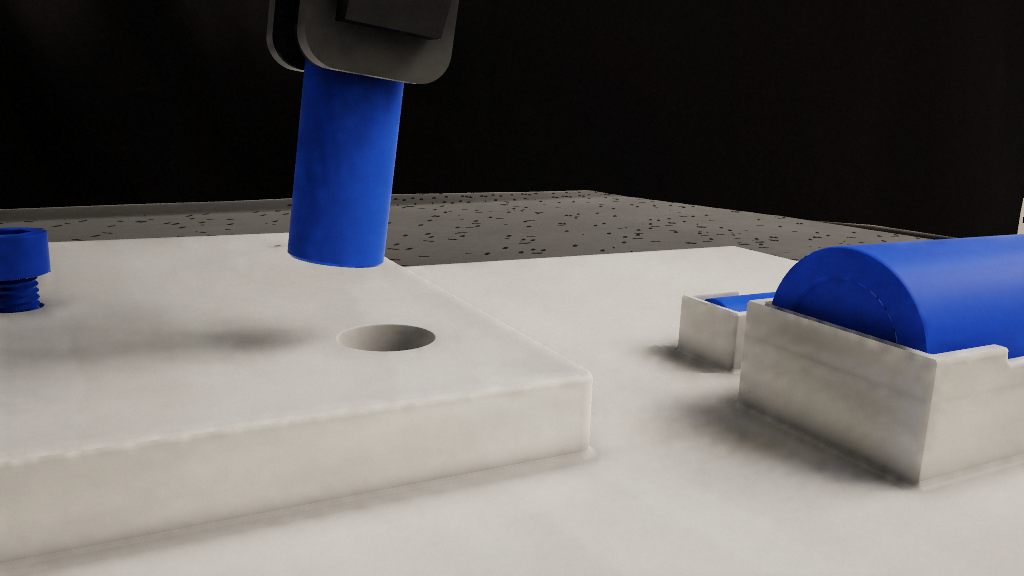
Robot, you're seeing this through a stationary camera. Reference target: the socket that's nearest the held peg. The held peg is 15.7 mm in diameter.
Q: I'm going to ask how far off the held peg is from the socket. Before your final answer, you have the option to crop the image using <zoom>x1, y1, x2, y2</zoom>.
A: <zoom>140, 0, 610, 470</zoom>
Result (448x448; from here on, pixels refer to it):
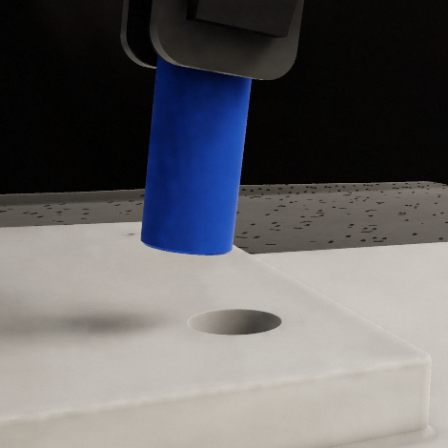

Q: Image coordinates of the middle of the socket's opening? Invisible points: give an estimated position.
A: (235, 320)

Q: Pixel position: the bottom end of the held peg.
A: (186, 246)

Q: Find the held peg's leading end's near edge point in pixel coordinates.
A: (185, 254)

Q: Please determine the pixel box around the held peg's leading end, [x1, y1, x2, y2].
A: [140, 238, 231, 256]

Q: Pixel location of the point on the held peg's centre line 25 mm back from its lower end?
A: (201, 101)

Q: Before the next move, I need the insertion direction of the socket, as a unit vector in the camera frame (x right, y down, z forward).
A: [-0.03, 0.97, 0.22]

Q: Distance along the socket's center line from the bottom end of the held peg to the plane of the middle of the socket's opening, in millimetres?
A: 14 mm

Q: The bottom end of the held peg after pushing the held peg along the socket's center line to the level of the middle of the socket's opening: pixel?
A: (187, 325)

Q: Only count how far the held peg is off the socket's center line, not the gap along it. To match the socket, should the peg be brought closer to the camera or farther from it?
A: Farther

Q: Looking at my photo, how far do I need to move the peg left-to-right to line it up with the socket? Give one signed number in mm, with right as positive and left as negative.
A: +8 mm

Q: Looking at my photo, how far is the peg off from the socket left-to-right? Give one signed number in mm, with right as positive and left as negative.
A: -8 mm

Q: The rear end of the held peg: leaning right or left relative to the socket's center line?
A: Right

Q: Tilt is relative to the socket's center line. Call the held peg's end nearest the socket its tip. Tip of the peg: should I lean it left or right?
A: Right.
